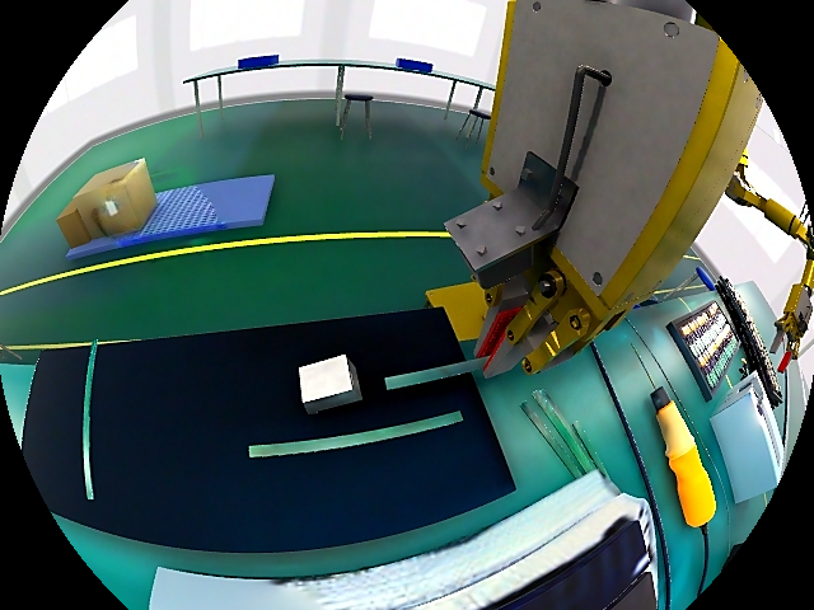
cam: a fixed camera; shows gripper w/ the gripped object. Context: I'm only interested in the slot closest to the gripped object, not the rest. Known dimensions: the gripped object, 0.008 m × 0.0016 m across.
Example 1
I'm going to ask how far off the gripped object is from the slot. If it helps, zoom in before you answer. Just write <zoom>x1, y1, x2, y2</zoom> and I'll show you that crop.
<zoom>320, 340, 450, 470</zoom>
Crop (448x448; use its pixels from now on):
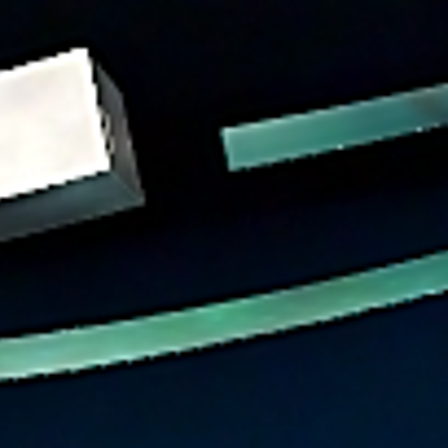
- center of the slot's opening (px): (108, 131)
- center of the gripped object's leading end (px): (225, 150)
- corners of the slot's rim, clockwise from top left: (101, 107), (106, 112), (114, 155), (110, 151)
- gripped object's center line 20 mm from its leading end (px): (325, 130)
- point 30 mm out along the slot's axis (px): (266, 84)
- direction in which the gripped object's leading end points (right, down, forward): [-0.93, 0.10, -0.35]
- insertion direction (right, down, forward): [-0.95, 0.30, -0.05]
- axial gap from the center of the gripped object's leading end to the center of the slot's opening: 18.8 mm
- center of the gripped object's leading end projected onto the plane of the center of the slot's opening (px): (128, 178)

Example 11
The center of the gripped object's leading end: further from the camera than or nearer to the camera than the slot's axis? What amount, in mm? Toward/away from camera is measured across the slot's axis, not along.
Unclear from this view: probably between 7.0 mm nearer and 9.0 mm further. A closer look or another angle would help.

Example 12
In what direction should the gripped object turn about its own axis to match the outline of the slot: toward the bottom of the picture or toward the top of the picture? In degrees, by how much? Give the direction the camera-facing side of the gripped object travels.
Unclear from this view: probably between 34.0° up and 13.0° down. I'd look again from closer, or from another side.

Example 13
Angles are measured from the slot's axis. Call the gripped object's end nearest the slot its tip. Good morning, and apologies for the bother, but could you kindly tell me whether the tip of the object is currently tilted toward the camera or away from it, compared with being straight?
Toward

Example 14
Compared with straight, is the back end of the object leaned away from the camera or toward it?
Away from the camera

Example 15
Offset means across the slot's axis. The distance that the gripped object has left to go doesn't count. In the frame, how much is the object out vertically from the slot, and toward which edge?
9.3 mm, toward the bottom edge

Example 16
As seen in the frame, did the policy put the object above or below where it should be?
Below

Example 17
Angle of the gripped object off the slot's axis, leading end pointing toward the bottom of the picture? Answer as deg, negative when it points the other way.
-6.3
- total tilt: 20.6°
